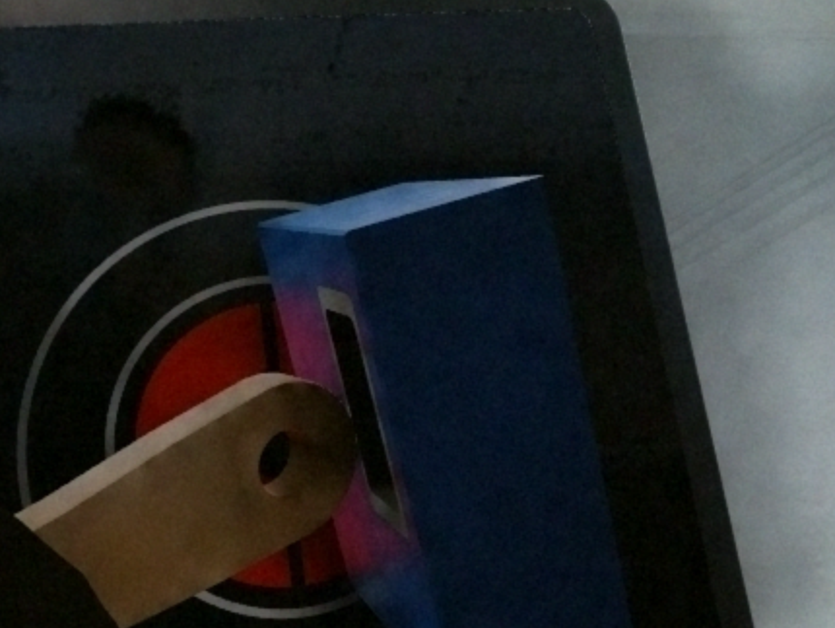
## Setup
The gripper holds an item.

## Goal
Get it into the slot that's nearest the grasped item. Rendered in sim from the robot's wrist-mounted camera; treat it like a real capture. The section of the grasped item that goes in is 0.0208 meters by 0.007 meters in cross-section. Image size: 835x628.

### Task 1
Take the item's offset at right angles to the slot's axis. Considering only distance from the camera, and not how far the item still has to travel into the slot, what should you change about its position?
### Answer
Move it closer to the camera
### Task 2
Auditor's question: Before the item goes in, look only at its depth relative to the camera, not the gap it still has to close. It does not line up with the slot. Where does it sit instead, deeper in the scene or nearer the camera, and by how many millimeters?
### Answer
Deeper in the scene, 2.5 mm
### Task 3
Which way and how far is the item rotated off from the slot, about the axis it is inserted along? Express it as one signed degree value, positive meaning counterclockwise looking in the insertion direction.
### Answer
-6°
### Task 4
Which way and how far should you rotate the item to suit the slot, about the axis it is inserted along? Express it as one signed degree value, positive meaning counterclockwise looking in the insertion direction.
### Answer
+6°
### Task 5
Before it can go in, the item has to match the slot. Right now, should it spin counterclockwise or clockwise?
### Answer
counterclockwise
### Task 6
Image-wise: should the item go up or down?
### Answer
Up
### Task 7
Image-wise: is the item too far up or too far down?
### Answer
Too far down
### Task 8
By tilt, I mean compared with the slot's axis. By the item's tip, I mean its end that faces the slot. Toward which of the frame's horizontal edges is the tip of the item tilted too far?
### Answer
Toward the top edge
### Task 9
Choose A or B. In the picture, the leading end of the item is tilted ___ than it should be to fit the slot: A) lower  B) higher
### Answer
B
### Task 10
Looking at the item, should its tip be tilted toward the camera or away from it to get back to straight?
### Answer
toward
